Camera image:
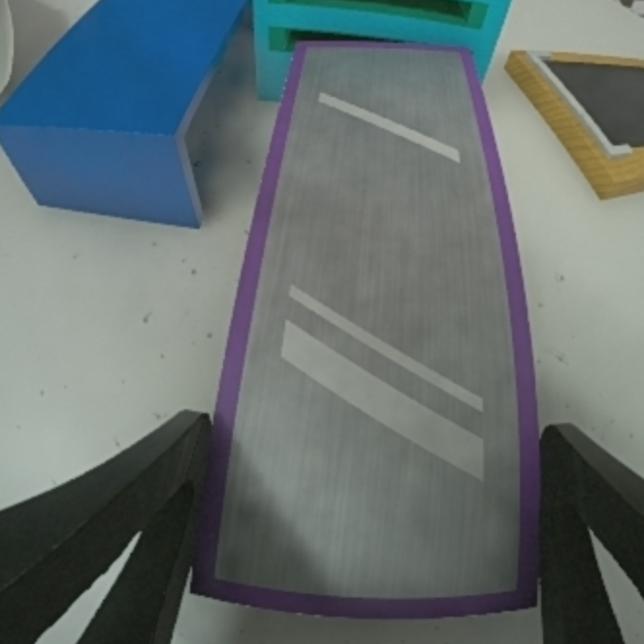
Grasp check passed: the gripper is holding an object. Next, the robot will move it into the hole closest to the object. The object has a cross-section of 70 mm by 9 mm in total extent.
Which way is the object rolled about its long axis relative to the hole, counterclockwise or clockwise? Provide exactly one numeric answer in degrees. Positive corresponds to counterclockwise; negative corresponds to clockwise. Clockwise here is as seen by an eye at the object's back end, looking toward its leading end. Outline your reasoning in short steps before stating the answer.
Across its leading end, its midline runs from (297, 50) to (468, 55)
Matched to the hole, that would run from (297, 42) to (466, 63)
So it's rolled about 7° counterclockwise
So: 7
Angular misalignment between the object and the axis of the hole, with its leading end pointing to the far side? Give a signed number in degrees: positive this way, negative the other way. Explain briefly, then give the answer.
Leading end at (383, 51)
50 mm back along its center line: (384, 135)
If it were straight, that would be at (384, 133)
The difference has a component of 1.8 px to the far side
At about 2.3 px/mm, that's 1.8 / 2.3 = 0.8 mm
Its back end leans asin(0.8 / 50) = 1° that way, so its leading end points to the near side
So: -1
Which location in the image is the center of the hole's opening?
(371, 48)
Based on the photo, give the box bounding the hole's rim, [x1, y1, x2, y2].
[284, 29, 458, 70]
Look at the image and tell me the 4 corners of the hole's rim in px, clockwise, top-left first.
(284, 29), (458, 50), (452, 70), (284, 50)
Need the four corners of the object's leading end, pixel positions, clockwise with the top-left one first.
(296, 41), (469, 46), (466, 64), (298, 59)
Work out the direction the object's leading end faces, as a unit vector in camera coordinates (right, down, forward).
[0.08, -0.81, 0.59]
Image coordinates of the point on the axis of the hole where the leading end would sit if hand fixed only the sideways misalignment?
(371, 50)
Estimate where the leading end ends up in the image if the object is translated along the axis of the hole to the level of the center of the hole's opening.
(383, 48)
